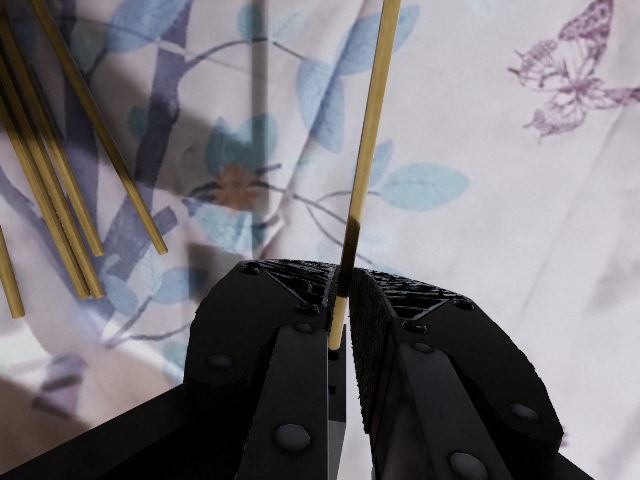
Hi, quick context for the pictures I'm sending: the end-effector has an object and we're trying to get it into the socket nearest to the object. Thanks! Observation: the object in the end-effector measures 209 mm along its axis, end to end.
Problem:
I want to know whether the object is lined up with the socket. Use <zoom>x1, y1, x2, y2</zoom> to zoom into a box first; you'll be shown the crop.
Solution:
<zoom>300, 290, 400, 390</zoom>
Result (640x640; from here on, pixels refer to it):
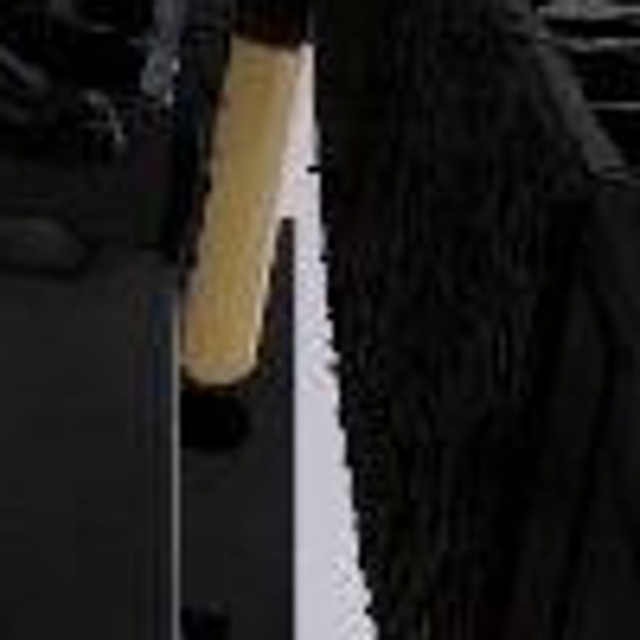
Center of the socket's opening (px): (202, 420)
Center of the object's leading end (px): (210, 368)
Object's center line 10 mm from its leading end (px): (234, 226)
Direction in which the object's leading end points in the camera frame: [-0.15, 0.97, 0.21]
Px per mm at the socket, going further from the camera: 9.7
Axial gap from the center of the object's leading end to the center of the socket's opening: 0.002 m
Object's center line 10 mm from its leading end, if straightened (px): (230, 233)
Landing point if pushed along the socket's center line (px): (207, 388)
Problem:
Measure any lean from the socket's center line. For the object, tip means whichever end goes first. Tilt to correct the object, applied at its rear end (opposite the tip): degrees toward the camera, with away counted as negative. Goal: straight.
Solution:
6°
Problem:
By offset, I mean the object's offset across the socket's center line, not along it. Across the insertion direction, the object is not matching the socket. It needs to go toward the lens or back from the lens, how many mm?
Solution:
Toward the lens, 3 mm.
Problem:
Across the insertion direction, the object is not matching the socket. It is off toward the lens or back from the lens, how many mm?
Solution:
Back from the lens, 3 mm.
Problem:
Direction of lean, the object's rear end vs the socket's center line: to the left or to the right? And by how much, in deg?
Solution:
Right, 1 degree
